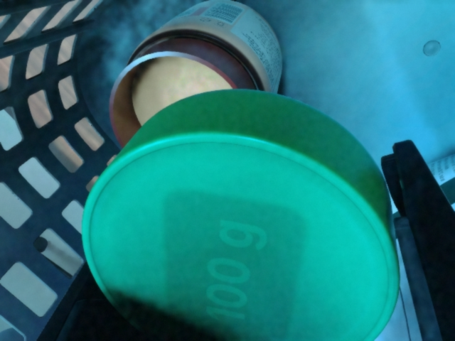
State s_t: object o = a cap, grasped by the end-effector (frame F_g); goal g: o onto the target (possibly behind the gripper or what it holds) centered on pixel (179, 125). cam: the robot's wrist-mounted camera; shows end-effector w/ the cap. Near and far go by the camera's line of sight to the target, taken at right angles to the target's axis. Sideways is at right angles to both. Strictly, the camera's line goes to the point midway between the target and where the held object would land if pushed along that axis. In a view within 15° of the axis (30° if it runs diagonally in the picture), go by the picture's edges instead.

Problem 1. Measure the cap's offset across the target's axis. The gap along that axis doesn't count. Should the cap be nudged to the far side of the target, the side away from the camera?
Yes
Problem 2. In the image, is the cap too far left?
No
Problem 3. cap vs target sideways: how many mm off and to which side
31.0 mm, right
